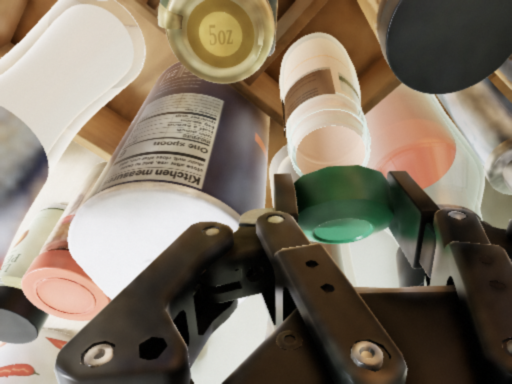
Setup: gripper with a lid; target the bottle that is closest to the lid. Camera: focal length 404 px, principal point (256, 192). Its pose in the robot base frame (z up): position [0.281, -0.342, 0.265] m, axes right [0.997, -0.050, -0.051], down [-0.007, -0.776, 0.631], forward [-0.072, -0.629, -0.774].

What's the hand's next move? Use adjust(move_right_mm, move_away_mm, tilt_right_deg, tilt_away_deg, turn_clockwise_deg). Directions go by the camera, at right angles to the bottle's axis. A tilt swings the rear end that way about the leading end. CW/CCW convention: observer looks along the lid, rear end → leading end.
adjust(-0.2, -3.0, 1, -22, 0)

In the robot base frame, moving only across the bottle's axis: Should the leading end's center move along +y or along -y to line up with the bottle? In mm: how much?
+y, 3 mm

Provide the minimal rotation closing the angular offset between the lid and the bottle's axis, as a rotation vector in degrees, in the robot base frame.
[-21, -3, 0]

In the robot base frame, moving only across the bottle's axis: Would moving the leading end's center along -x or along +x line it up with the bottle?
-x

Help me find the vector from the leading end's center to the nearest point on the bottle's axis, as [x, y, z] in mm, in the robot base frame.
[-0.8, 2.9, 0.0]

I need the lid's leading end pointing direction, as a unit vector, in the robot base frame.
[-0.05, 0.37, -0.93]

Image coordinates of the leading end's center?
(336, 192)

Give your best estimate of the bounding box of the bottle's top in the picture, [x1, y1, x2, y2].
[291, 122, 370, 187]

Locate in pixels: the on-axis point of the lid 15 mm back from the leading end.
(341, 225)

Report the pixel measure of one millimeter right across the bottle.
2.3

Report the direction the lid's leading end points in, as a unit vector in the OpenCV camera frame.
[-0.02, -0.87, 0.49]

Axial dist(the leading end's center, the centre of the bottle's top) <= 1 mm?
no

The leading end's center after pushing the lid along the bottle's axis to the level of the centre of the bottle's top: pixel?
(331, 162)

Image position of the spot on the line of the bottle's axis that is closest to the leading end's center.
(335, 186)
